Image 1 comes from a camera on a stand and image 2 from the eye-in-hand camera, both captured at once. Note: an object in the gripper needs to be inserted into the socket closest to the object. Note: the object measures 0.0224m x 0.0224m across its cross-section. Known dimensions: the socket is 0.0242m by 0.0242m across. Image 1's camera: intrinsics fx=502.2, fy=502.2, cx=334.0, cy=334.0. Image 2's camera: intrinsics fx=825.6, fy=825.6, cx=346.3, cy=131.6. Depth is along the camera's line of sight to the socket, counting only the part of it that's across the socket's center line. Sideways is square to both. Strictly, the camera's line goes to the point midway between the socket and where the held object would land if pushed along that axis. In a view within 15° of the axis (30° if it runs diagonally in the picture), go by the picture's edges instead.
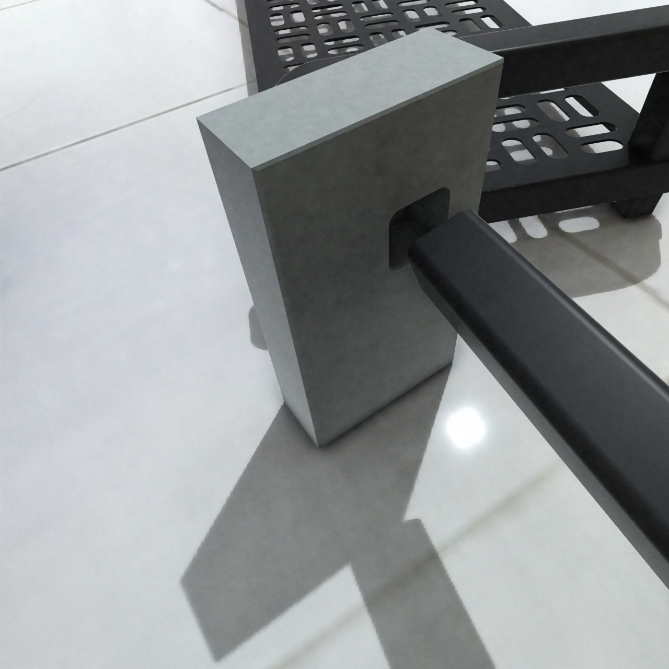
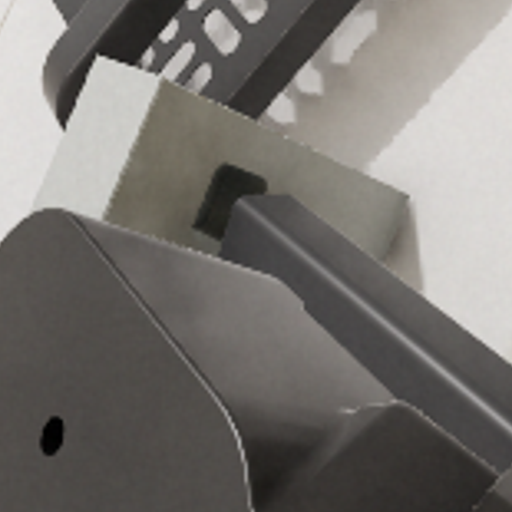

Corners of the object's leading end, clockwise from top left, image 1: (402, 247), (471, 203), (484, 254), (423, 294)
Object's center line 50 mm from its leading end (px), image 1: (560, 371)
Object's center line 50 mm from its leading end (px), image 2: (368, 323)
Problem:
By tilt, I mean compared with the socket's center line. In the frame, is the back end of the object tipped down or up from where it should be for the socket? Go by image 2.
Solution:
down
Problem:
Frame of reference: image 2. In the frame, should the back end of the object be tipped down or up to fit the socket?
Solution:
up
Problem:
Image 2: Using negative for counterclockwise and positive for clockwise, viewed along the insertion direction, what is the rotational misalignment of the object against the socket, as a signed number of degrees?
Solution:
-17.8°
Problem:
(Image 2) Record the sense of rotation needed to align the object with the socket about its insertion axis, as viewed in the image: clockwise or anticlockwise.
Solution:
clockwise
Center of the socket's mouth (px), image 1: (419, 230)
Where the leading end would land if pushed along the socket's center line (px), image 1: (414, 227)
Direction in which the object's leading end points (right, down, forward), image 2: [-0.64, -0.41, 0.66]
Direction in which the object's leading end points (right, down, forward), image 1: [-0.38, -0.66, 0.65]
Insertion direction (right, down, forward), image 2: [-0.76, -0.25, 0.61]
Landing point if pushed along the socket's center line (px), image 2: (222, 212)
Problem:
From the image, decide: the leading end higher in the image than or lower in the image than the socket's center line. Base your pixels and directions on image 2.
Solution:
Lower
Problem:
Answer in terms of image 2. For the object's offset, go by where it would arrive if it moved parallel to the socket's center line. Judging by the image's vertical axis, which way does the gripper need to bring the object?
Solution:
Up
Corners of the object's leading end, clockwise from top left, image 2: (235, 193), (295, 192), (274, 258), (214, 264)
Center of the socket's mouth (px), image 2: (231, 207)
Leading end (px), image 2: (255, 227)
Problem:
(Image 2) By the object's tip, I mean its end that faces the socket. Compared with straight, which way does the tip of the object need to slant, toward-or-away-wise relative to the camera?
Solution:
Toward the camera
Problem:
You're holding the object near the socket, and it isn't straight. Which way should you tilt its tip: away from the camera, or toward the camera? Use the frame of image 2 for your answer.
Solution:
toward
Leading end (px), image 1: (445, 251)
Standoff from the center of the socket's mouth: 1.45 cm
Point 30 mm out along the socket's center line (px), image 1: (488, 283)
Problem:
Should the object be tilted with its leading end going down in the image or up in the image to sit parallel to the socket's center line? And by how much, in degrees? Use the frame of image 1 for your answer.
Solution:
Down, 6.7°
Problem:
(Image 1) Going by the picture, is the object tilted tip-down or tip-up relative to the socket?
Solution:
tip-up
